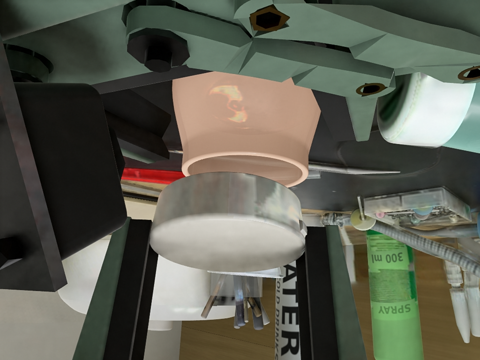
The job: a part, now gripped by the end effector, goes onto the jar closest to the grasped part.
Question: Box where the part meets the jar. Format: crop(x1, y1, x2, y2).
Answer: crop(130, 50, 370, 290)
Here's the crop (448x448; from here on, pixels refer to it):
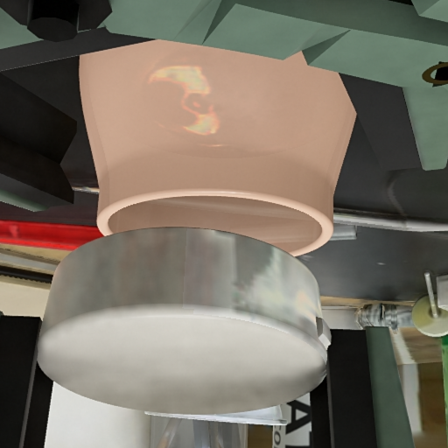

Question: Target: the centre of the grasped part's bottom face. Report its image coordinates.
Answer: (186, 295)

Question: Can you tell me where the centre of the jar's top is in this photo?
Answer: (214, 234)

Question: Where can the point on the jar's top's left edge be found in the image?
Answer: (96, 229)

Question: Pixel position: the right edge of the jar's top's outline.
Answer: (332, 239)

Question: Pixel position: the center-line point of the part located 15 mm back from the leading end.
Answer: (182, 361)

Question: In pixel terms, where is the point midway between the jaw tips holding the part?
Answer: (184, 320)

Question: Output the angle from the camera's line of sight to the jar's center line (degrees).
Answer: 73°

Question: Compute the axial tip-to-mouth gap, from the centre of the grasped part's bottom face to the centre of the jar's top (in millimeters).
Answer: 12.2 mm

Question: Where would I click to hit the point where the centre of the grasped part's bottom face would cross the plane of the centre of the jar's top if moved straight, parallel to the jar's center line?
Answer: (188, 240)

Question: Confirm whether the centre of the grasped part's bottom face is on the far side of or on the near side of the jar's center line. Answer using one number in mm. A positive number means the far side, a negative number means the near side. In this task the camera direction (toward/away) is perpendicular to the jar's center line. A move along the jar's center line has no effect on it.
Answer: 5.6

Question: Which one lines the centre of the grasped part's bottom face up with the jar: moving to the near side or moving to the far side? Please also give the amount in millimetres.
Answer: near side, 5.6 mm

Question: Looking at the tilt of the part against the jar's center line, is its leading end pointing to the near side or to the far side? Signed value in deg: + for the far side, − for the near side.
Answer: 14

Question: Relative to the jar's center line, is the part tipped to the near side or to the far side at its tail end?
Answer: near side

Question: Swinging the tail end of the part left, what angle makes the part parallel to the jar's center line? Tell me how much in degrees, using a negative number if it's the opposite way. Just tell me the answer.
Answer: 0

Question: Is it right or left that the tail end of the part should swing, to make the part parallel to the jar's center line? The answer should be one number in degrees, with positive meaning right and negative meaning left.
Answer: 0
